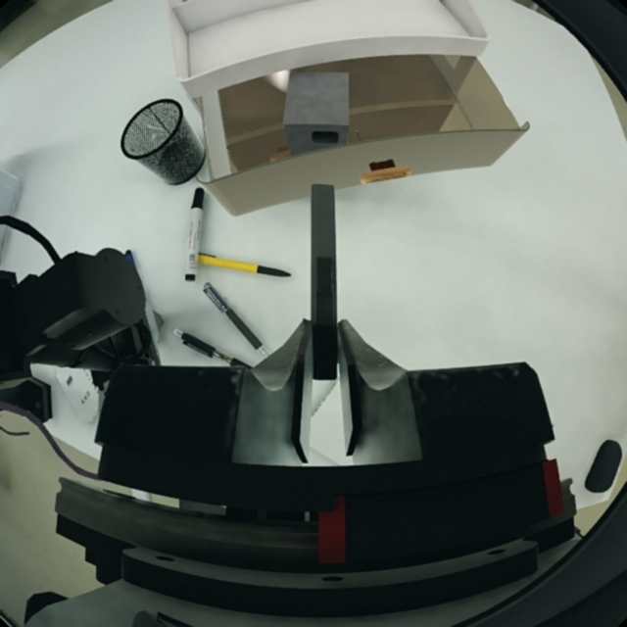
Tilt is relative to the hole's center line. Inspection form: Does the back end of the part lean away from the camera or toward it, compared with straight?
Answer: The back end leans 4.7° toward the camera.
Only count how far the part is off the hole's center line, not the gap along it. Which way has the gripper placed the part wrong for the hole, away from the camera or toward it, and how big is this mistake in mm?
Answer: Toward the camera, 10 mm.
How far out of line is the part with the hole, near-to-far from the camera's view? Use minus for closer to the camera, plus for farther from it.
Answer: -10 mm
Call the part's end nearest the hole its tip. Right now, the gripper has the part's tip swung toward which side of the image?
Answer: Left
